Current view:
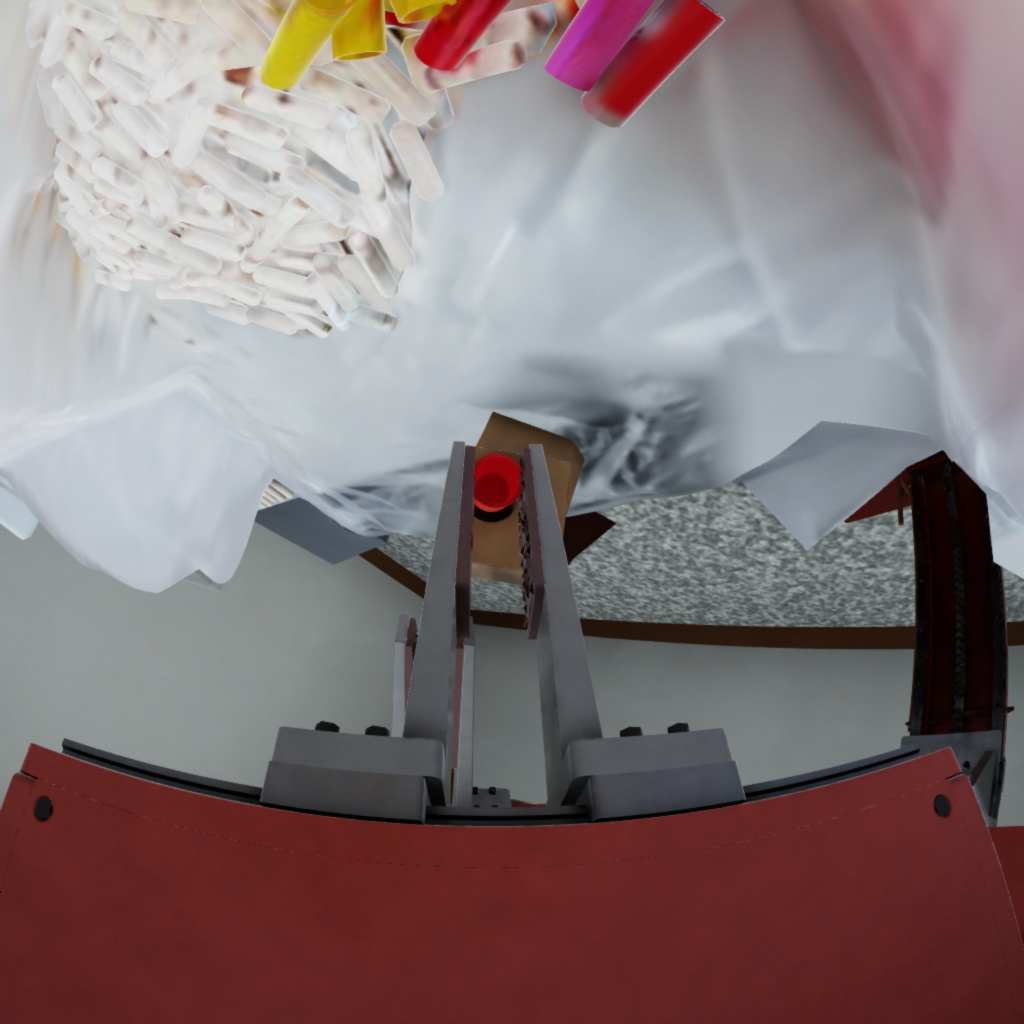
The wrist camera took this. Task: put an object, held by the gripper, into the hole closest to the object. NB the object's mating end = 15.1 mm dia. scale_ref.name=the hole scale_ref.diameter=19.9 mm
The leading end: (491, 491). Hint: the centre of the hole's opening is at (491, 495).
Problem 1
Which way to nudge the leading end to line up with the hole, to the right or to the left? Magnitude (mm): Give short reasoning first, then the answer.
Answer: Leading end at (491, 491), hole at (491, 495)
Gap along the axis ≈ 3.0 mm
Pushed straight in, it lands at (490, 493)
Its miss has a component of 0.7 px to the left
Scale that way ≈ 2.71 px/mm
Offset = 0.7 / 2.71 = 0.3 mm
Answer: 0.3 mm right
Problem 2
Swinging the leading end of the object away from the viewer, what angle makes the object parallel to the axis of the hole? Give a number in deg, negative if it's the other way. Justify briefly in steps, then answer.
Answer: If it were straight, the object would be seen about 16° from end-on
It's seen about 4° from end-on
Its back end leans 16 - 4 = 12° toward the viewer, so its leading end points away from the viewer
Answer: -12
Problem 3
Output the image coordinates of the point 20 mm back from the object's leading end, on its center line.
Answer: (493, 487)
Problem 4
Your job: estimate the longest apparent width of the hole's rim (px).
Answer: 54
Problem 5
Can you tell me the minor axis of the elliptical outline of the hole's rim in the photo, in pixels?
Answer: 52
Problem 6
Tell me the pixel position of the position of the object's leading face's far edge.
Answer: (494, 471)
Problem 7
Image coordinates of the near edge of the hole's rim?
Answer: (486, 522)
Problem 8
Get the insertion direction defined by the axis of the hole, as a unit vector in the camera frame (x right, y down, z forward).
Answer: [-0.08, 0.24, 0.97]
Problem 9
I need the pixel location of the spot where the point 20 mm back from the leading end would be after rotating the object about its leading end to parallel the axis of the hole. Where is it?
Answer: (493, 474)
